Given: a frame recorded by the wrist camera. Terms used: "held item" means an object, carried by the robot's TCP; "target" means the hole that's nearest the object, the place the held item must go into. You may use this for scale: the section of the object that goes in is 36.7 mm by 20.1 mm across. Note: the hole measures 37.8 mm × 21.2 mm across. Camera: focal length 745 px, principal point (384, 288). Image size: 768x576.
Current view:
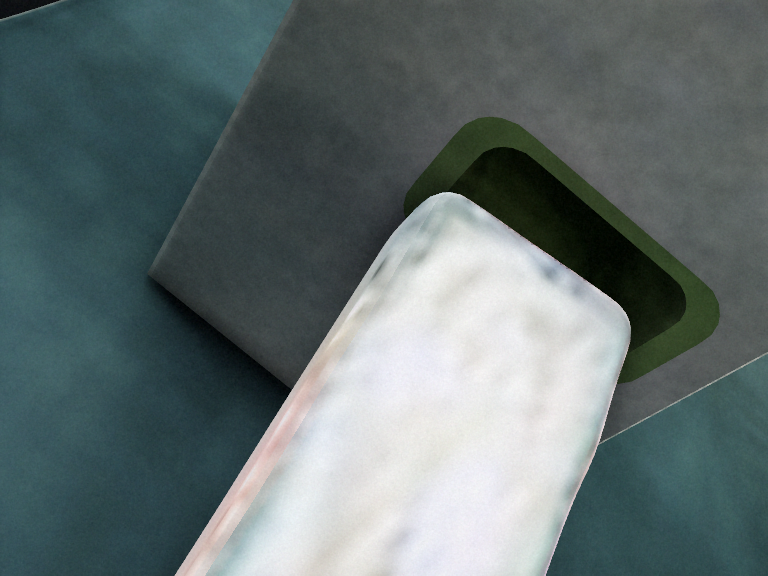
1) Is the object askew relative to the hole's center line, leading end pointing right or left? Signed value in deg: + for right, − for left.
1
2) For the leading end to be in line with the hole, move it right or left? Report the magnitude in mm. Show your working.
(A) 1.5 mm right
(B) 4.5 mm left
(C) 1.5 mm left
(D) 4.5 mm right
Leading end at (519, 265), hole at (554, 261)
Gap along the axis ≈ 4.6 mm
Pushed straight in, it lands at (527, 248)
Its miss has a component of 30.5 px left
Scale that way ≈ 6.81 px/mm
Offset = 30.5 / 6.81 = 4.5 mm
=> D
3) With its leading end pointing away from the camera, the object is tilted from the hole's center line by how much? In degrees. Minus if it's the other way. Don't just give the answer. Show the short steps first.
If it were straight, the object would be seen about 37° from end-on
It's seen about 58° from end-on
Its back end leans 58 - 37 = 21° away from the camera, so its leading end points toward the camera
=> -21
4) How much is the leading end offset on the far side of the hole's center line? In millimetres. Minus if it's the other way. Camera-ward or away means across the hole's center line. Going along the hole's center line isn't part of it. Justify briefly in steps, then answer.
Leading end at (519, 265), hole at (554, 261)
Gap along the axis ≈ 4.6 mm
Pushed straight in, it lands at (527, 248)
Its miss has a component of 1.7 px toward the camera
Scale that way ≈ 5.49 px/mm
Offset = 1.7 / 5.49 = 0.3 mm
=> -0.3
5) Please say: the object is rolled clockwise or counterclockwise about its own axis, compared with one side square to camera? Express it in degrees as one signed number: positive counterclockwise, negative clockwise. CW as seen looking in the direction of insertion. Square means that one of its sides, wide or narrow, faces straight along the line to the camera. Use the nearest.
-17
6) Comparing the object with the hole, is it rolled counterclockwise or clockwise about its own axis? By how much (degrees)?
counterclockwise, 1°
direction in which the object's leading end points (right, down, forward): [0.46, -0.77, 0.44]
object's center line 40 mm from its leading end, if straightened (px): (419, 470)
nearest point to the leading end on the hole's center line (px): (547, 279)
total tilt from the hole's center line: 21°
